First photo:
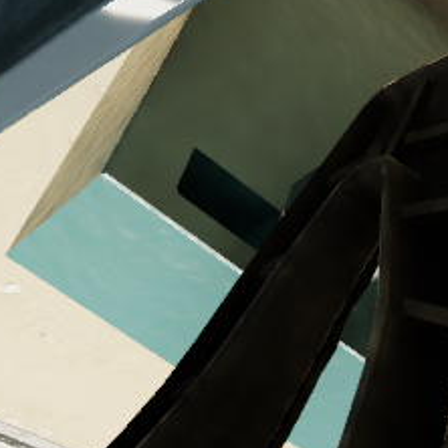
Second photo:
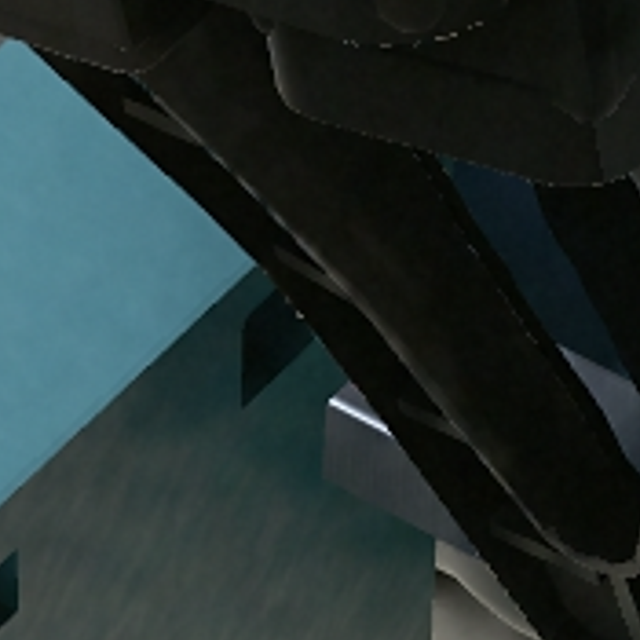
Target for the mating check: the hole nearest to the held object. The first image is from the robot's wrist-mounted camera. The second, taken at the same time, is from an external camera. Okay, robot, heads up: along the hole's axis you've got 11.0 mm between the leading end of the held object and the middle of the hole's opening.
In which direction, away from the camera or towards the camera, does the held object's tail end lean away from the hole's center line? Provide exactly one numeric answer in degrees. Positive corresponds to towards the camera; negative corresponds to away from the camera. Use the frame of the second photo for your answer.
0
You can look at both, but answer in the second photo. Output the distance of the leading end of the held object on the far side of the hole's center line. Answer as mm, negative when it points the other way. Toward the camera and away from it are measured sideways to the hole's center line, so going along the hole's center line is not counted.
-9.3
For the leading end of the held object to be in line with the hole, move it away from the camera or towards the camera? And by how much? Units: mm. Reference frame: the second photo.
Away, 9.3 mm
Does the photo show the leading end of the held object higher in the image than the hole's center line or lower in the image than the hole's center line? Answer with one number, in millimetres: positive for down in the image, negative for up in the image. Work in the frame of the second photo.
+2.3
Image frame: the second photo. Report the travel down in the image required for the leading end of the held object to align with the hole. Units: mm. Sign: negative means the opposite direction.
-2.3
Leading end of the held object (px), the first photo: [327, 236]
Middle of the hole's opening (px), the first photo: [230, 202]
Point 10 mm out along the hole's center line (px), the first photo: [281, 166]
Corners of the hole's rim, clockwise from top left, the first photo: [194, 146], [281, 212], [266, 258], [174, 191]
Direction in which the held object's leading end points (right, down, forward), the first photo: [-0.66, 0.52, 0.54]
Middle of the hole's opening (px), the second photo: [309, 300]
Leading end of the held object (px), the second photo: [387, 381]
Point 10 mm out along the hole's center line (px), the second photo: [445, 366]
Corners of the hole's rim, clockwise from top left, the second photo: [242, 320], [378, 191], [375, 281], [241, 410]
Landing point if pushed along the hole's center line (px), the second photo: [235, 307]
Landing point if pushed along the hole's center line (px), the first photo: [267, 272]
